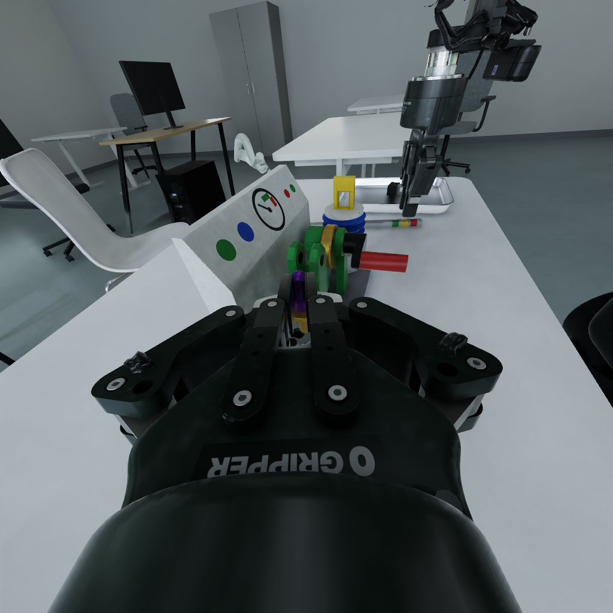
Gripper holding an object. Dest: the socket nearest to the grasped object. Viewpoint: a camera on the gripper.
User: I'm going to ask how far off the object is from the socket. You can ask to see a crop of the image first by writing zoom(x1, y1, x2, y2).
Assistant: zoom(260, 290, 360, 390)
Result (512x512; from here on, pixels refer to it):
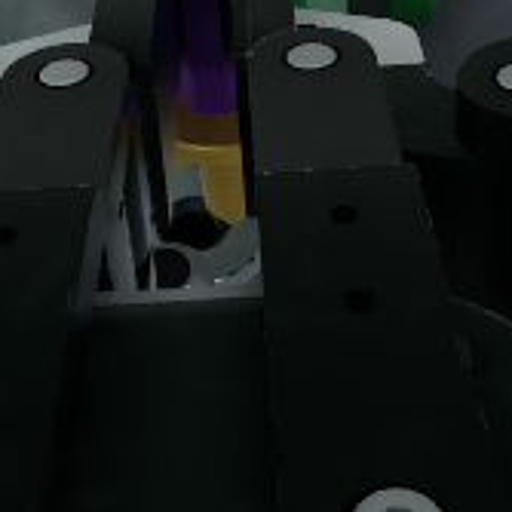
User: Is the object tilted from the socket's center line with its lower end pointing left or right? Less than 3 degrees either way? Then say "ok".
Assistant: ok
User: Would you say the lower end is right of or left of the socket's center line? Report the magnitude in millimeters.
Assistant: right, 6 mm
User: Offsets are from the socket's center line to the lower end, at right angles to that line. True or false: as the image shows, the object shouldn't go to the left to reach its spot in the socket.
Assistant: False
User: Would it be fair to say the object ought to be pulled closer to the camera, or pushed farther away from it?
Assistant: pushed
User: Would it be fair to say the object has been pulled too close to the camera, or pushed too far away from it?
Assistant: pulled
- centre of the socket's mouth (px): (193, 223)
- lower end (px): (232, 211)
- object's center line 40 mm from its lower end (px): (209, 20)
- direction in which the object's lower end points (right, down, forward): [0.07, 0.71, 0.70]
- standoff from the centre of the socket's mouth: 11 mm
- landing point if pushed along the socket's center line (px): (238, 257)
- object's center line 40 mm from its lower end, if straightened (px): (203, 14)
